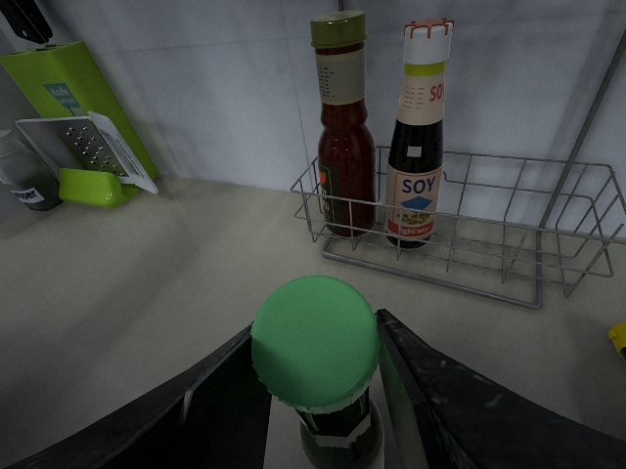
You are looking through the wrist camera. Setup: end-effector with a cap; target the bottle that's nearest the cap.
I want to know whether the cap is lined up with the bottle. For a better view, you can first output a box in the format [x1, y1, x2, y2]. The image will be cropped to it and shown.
[190, 199, 460, 469]
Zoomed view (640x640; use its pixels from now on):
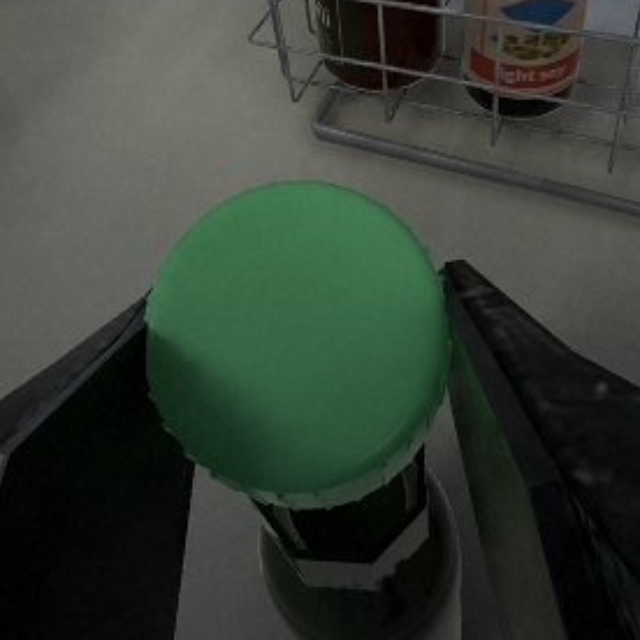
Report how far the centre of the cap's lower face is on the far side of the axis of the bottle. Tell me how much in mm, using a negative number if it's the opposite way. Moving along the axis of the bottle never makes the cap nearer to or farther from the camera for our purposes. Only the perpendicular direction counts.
0.2
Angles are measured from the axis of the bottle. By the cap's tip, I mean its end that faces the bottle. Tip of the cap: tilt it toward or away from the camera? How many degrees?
Toward, 13°
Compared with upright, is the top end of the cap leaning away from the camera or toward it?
toward
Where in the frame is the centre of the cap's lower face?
(307, 354)
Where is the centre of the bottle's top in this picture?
(338, 461)
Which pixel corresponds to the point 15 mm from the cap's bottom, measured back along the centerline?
(293, 322)
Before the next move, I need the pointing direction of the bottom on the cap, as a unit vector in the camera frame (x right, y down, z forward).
[0.13, 0.56, 0.82]
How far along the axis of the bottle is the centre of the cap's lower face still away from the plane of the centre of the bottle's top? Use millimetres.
36.9 mm
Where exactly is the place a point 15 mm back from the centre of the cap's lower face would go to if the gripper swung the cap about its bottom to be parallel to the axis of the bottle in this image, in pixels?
(292, 294)
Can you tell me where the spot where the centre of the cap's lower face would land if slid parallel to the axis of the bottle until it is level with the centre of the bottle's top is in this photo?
(335, 461)
